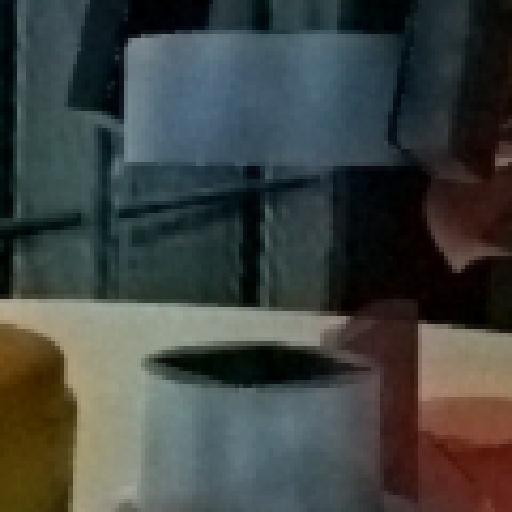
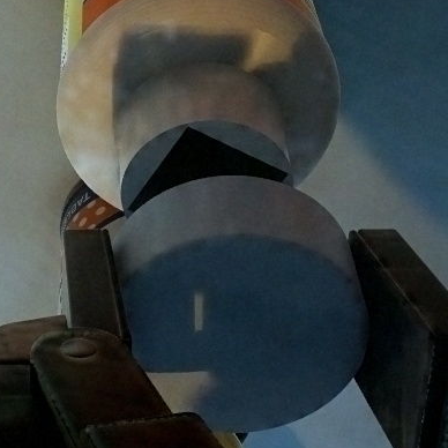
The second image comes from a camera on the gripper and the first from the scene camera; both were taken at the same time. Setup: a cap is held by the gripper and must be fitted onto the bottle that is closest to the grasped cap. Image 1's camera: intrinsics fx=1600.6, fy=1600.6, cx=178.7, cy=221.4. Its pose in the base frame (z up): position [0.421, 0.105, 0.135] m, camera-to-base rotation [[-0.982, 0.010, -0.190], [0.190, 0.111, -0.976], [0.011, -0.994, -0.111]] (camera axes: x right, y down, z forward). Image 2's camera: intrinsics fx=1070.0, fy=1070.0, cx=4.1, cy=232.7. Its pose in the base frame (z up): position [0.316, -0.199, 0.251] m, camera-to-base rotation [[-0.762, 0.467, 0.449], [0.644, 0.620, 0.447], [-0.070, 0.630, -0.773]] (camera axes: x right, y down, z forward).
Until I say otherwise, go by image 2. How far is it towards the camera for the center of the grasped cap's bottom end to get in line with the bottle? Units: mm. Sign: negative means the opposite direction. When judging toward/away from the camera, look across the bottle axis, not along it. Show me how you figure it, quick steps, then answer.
Image 2: leading end at [226, 278], bottle at [206, 192]
Image 1: leading end at [277, 165], bottle at [259, 364]
Let g be the gap along the axis, d the offset away from image 2's camera, and s the offset to the right in image 2
s ≈ 1.5 mm
In image 2 it looks 14.3 mm out along the axis: 0.61 g + 0.8 d - 0.01 s = 14.3
In image 1 it looks 25.5 mm out along the axis: 0.98 g - 0.19 d - 0.05 s = 25.5
Solving: g = 25.8 mm, d = -1.7 mm
Final answer: -1.7
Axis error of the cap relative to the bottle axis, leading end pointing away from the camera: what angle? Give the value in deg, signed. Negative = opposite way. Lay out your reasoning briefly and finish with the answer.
If it were straight, the cap would be seen about 42° from end-on
It's seen about 38° from end-on
Its tail end leans 42 - 38 = 4° closer to the camera, so its leading end points farther from the camera
Final answer: 4
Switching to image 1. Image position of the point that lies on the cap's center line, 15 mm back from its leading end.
[279, 47]
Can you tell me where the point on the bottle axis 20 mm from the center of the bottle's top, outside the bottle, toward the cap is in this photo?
[262, 210]
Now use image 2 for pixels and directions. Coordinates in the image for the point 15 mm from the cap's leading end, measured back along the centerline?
[233, 339]
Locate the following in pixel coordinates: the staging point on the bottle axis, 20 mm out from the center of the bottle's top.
[215, 264]
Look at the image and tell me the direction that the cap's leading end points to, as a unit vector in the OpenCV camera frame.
[0.10, -0.58, 0.81]
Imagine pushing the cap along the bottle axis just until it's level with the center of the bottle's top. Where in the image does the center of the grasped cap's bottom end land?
[213, 183]
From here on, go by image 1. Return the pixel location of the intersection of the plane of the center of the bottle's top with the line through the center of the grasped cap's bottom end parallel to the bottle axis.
[274, 363]
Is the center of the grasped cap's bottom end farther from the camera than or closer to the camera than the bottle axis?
farther
